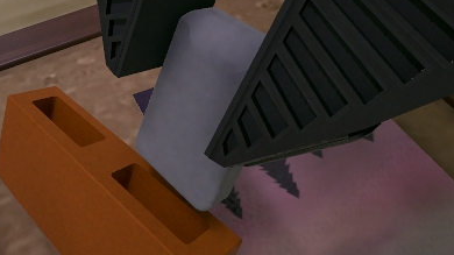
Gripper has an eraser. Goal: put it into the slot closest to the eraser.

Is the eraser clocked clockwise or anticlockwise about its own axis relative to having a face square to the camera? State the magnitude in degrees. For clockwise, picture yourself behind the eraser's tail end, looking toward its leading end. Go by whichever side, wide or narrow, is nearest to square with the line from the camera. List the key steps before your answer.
Across its leading end, its midline runs from [145, 144] to [213, 208]
Square to the camera, that would run from [134, 154] to [221, 195]
So it's rolled about 26° clockwise
Final answer: 26° clockwise

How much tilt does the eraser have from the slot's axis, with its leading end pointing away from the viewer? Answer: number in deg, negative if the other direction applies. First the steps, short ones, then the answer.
If it were straight, the eraser would be seen about 55° from end-on
It's seen about 49° from end-on
Its tail end leans 55 - 49 = 6° toward the viewer, so its leading end points away from the viewer
Final answer: 6

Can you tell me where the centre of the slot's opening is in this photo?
[158, 199]

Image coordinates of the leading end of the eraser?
[176, 174]

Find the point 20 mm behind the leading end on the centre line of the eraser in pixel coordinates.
[201, 112]

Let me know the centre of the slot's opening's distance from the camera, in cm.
11.1 cm

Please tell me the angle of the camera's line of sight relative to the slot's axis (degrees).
51

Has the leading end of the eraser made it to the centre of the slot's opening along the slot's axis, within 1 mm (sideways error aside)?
no

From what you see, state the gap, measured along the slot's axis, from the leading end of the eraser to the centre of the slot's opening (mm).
9.2

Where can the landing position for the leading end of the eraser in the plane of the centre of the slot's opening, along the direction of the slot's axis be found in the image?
[166, 202]

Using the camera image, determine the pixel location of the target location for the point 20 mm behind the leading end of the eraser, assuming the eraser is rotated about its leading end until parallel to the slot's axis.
[201, 107]

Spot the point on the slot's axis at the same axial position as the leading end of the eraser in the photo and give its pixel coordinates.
[168, 171]
